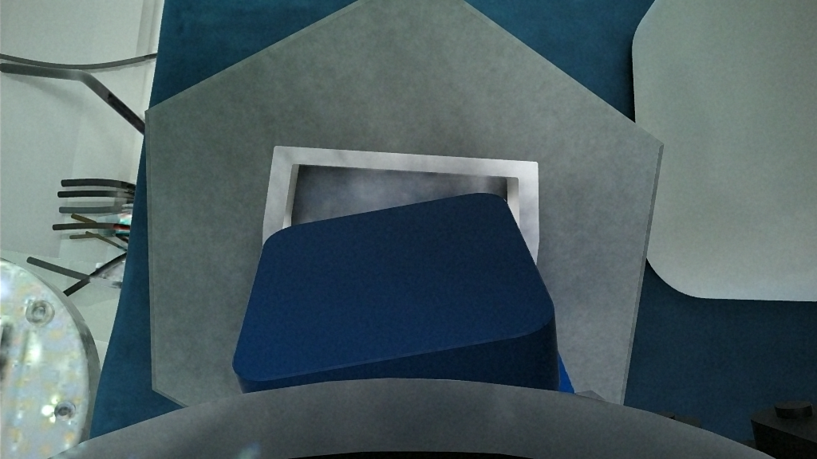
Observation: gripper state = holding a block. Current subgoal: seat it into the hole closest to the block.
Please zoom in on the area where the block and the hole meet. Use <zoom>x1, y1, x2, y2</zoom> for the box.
<zoom>210, 69, 600, 459</zoom>
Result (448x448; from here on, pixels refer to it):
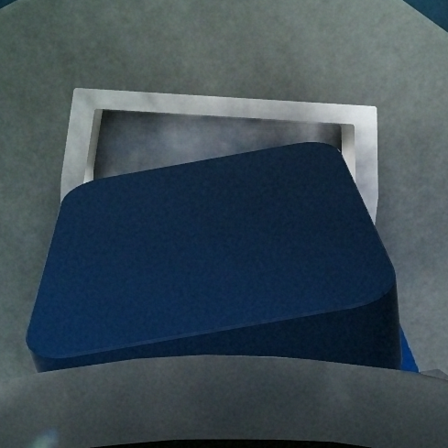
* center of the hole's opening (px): (217,232)
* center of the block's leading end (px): (220,263)
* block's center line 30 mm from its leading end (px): (228,344)
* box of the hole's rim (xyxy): [79, 107, 364, 346]
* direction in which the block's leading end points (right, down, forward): [-0.06, -0.45, 0.89]
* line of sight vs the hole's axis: 18 deg
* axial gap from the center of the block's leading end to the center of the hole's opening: 10 mm
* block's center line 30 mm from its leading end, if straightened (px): (224,315)
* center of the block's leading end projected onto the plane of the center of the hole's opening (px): (219,249)

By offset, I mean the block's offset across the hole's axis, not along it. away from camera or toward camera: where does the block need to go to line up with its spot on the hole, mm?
toward camera, 5 mm

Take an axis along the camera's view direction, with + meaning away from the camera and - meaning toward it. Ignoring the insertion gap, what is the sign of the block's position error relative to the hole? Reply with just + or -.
+

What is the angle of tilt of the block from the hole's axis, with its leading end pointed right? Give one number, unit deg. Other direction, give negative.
-1

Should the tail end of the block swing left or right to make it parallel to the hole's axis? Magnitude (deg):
left, 1 deg

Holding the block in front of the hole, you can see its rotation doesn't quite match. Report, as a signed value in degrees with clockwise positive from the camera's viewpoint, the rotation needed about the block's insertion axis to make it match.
+14 degrees

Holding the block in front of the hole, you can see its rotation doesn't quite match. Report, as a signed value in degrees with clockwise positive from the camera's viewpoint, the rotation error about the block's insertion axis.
-14 degrees

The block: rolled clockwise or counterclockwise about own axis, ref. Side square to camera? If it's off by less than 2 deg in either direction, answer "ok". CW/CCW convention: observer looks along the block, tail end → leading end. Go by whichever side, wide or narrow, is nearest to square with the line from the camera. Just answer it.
counterclockwise

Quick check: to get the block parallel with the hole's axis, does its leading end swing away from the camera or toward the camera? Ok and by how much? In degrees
away, 13 deg

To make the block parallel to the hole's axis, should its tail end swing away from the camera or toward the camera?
toward
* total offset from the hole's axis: 5 mm
